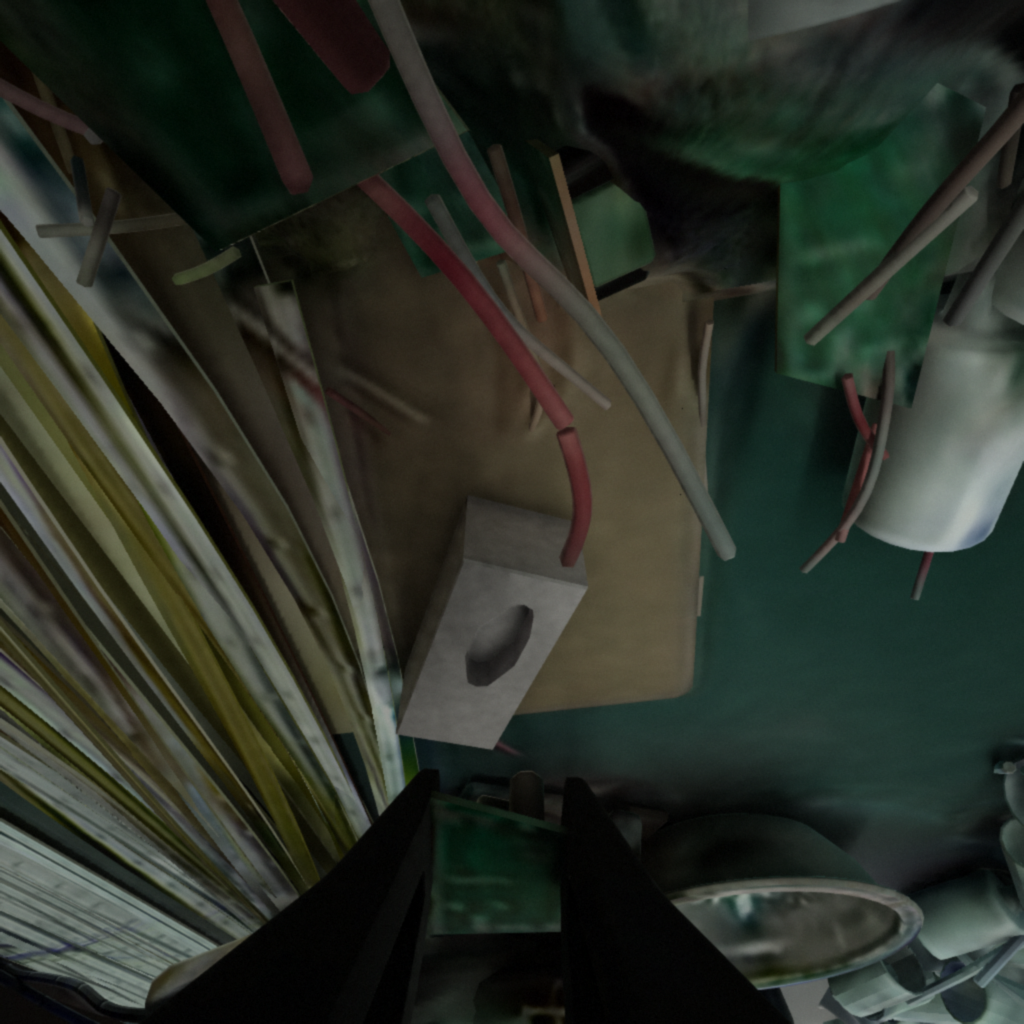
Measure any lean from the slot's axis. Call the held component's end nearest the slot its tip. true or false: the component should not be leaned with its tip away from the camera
true
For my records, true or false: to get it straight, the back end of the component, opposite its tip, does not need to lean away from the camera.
False
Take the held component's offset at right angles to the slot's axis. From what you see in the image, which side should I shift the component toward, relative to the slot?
The left
